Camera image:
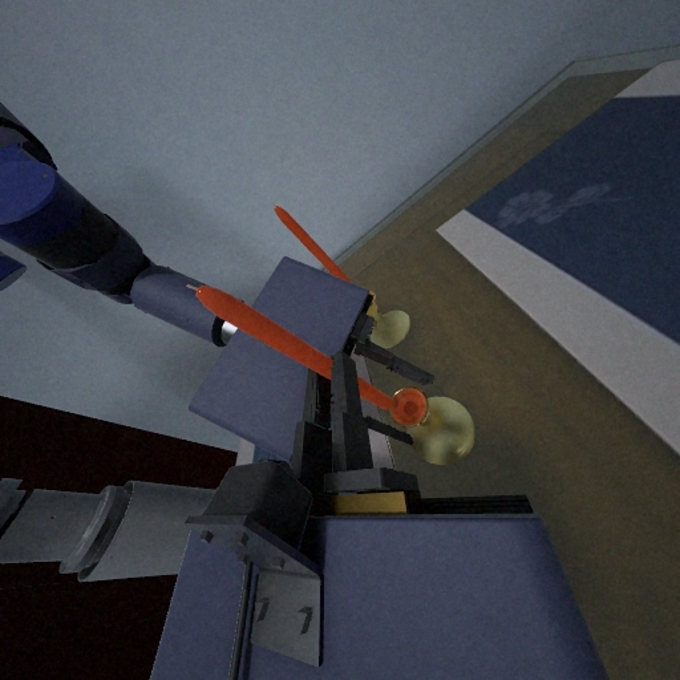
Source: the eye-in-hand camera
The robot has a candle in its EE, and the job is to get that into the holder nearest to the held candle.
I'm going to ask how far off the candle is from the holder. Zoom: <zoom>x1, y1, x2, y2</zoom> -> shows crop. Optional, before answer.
<zoom>340, 330, 480, 470</zoom>
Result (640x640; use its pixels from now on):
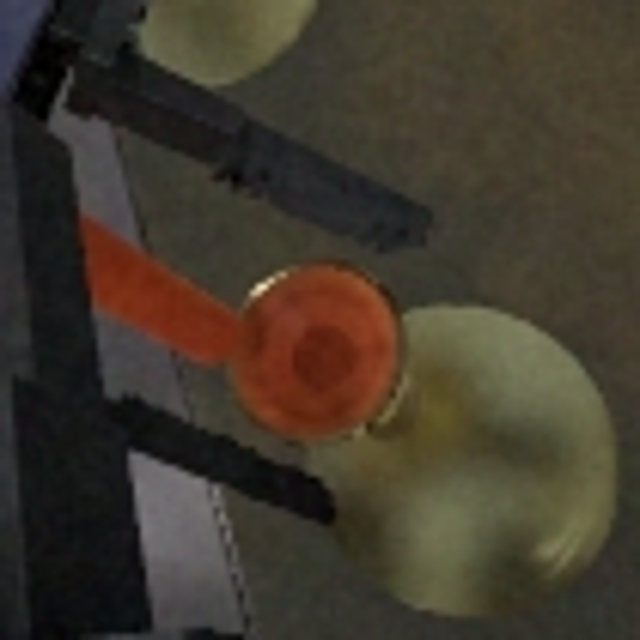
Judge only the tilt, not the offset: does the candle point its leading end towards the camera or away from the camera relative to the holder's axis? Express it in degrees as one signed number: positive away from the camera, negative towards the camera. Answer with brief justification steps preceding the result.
If it were straight, the candle would be seen about 35° from end-on
It's seen about 28° from end-on
Its tail end leans 35 - 28 = 7° towards the camera, so its leading end points away from the camera
So: 7
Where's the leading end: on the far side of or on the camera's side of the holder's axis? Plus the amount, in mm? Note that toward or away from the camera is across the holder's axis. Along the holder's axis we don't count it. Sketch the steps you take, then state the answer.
Leading end at [214, 335], holder at [310, 348]
Gap along the axis ≈ 9.2 mm
Pushed straight in, it lands at [238, 351]
Its miss has a component of 58.2 px away from the camera
Scale that way ≈ 4.79 px/mm
Offset = 58.2 / 4.79 = 12.2 mm
So: 12.2 mm to the far side
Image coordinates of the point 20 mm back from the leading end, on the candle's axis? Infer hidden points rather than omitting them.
[165, 306]
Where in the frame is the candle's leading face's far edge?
[191, 319]
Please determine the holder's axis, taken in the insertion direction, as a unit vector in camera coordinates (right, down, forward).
[0.63, 0.50, 0.60]
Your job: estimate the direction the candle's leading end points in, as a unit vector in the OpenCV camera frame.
[0.56, 0.44, 0.70]
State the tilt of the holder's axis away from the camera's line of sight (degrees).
31
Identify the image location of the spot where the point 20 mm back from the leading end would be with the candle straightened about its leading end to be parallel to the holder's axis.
[156, 297]
